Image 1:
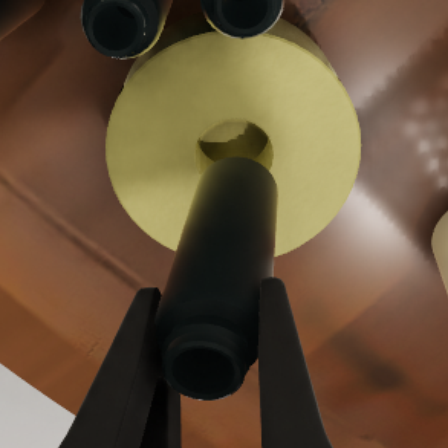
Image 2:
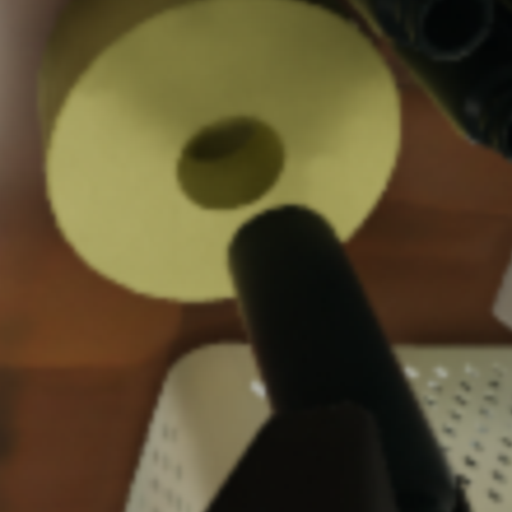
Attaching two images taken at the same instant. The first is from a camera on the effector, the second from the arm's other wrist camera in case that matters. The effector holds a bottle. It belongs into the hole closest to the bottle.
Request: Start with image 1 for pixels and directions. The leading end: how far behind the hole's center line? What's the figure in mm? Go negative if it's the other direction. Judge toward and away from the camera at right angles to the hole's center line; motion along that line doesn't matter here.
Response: -2.0

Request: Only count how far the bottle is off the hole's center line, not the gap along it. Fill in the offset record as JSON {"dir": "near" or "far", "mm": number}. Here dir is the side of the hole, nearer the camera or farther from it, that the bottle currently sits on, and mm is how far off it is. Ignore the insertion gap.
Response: {"dir": "near", "mm": 2.0}

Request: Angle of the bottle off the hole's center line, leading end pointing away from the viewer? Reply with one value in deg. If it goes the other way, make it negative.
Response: -0.5

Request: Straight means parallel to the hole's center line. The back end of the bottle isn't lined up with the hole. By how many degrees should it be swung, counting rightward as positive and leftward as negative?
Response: +6.1°
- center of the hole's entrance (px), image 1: x=233, y=155
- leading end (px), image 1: x=237, y=192
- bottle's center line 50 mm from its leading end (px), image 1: x=213, y=321
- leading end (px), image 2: x=281, y=250
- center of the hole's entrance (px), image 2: x=231, y=165
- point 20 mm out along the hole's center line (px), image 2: x=259, y=231
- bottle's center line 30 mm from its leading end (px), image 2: x=331, y=375
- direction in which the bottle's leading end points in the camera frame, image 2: [-0.33, -0.54, 0.77]
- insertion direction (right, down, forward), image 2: [-0.38, -0.60, 0.70]
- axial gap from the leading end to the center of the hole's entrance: 26.7 mm
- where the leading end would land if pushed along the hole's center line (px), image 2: x=241, y=160
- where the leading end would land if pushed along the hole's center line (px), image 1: x=234, y=148

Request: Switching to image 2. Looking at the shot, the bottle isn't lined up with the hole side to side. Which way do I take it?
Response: Left

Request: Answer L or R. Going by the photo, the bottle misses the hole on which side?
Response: R
